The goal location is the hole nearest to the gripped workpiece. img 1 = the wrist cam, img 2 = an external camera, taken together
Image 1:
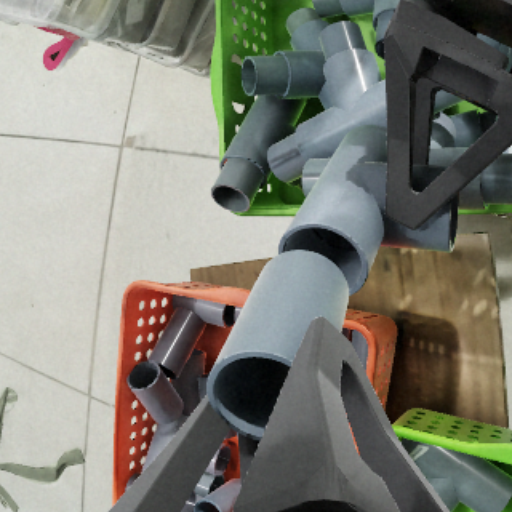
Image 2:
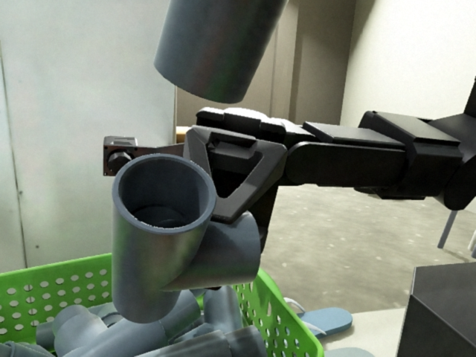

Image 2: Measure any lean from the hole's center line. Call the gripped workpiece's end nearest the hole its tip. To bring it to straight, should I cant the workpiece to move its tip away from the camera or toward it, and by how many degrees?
Tip away from the camera, 12°

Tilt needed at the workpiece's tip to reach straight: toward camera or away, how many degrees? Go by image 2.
Away, 12°

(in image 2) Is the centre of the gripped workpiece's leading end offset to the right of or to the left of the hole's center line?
Right

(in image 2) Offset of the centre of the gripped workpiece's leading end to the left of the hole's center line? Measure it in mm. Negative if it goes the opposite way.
-2.9

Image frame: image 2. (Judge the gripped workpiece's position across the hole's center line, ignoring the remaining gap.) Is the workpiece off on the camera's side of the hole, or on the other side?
the other side

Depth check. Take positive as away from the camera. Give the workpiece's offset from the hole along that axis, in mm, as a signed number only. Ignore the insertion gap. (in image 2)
+17.5

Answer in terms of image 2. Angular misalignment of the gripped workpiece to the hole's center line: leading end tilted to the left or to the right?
Left

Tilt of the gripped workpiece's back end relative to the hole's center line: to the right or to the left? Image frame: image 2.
Right
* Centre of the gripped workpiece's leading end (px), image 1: (303, 291)
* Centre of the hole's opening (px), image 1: (322, 262)
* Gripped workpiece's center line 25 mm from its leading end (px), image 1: (288, 332)
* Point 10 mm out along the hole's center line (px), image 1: (314, 278)
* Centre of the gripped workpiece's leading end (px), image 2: (200, 79)
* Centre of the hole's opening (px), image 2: (167, 189)
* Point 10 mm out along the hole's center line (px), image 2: (170, 171)
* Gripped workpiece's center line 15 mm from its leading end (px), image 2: (217, 33)
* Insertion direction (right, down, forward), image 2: [-0.29, 0.65, 0.71]
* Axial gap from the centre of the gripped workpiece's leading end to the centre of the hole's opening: 37.3 mm
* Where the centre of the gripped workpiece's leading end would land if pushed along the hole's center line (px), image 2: (181, 158)
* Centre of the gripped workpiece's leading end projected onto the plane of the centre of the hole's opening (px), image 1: (334, 229)

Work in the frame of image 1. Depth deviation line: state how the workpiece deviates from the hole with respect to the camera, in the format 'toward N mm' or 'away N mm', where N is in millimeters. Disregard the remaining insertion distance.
toward 17.7 mm

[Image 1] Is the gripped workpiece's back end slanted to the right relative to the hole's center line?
Yes
